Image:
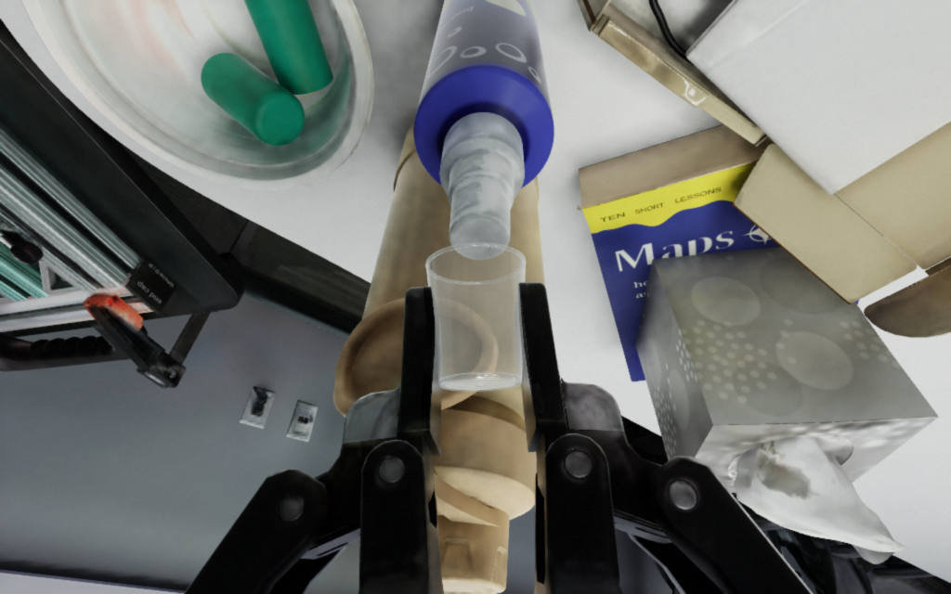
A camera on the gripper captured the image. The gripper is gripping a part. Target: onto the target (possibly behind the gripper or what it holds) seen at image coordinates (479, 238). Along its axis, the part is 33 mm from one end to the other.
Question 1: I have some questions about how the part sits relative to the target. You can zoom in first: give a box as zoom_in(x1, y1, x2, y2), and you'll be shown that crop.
zoom_in(320, 180, 630, 490)
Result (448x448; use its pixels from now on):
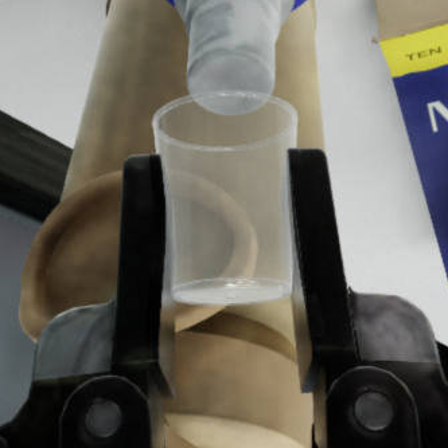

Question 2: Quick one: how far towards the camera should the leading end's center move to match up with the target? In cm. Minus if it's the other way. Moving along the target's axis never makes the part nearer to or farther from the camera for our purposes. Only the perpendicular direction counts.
0.27

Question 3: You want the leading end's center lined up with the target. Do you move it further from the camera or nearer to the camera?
nearer

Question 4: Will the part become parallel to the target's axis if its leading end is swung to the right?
yes

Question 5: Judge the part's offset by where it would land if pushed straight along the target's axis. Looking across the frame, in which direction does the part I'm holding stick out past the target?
To the left.

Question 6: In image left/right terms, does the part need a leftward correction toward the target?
No

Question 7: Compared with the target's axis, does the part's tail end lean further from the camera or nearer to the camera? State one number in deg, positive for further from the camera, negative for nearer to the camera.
22

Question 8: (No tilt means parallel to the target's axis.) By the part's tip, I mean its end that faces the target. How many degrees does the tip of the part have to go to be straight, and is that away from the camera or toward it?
22°, away from the camera
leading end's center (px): [225, 121]
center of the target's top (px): [230, 84]
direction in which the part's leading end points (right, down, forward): [-0.03, -0.94, 0.33]
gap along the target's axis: 0.76 cm
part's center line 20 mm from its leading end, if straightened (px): [221, 204]
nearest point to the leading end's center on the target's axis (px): [229, 111]
